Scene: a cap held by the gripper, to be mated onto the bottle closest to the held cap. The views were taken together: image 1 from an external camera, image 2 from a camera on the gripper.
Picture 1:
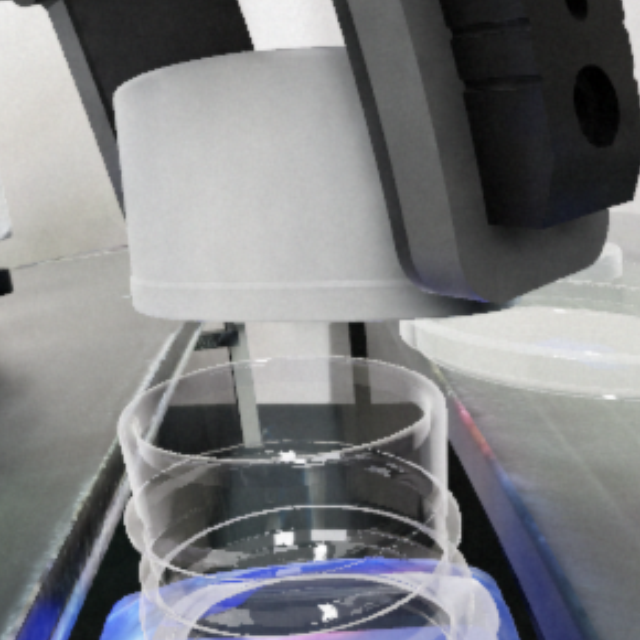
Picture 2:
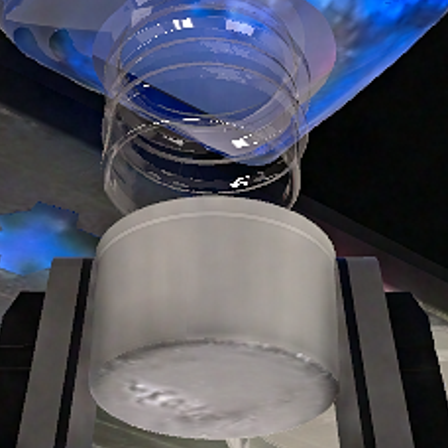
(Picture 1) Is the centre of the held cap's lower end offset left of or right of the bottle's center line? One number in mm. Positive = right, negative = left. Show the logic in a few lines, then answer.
Leading end at (327, 292), bottle at (279, 396)
Gap along the axis ≈ 8.8 mm
Pushed straight on, it lands at (335, 369)
Its miss has a component of 58.1 px right
Scale that way ≈ 9.51 px/mm
Offset = 58.1 / 9.51 = 6.1 mm
Answer: 6.1
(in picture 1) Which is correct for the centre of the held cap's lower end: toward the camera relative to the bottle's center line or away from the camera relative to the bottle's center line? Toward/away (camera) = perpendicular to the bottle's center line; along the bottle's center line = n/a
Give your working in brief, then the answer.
Picture 1: leading end at (327, 292), bottle at (279, 396)
Picture 2: leading end at (215, 263), bottle at (199, 186)
Let g be the gap along the axis, d the offset away from picture 1's camera, and s the offset to the right in picture 1
s ≈ 6.1 mm
In picture 1 it looks 10.7 mm out along the axis: 0.95 g + 0.3 d - 0.01 s = 10.7
In picture 2 it looks 3.2 mm across the axis (right is positive): 0.82 d - 0.57 s = 3.2
Solving: g = 8.8 mm, d = 8.1 mm
Answer: away
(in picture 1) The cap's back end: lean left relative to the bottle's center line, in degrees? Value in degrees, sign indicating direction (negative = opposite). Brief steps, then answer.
Leading end at (327, 292)
20 mm back along its center line: (312, 107)
If it were straight, that would be at (301, 107)
The difference has a component of 11.1 px right
At about 9.96 px/mm, that's 11.1 / 9.96 = 1.1 mm
Its back end leans asin(1.1 / 20) = 3° that way, so its leading end points left
Answer: -3
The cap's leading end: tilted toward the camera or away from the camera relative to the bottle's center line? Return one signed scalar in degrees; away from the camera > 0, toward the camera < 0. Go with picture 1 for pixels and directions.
-3
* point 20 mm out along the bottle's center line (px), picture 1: (251, 199)
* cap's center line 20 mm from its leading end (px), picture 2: (213, 374)
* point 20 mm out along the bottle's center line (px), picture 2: (195, 287)
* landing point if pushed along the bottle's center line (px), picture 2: (216, 221)
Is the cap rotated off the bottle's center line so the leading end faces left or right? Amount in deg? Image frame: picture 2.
0°
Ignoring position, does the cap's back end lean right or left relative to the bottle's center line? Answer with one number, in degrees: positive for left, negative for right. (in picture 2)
0
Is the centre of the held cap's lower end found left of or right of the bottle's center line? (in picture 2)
right
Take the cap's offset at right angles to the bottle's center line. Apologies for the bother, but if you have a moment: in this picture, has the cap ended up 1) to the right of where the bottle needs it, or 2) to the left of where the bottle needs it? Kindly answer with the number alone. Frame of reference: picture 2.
1
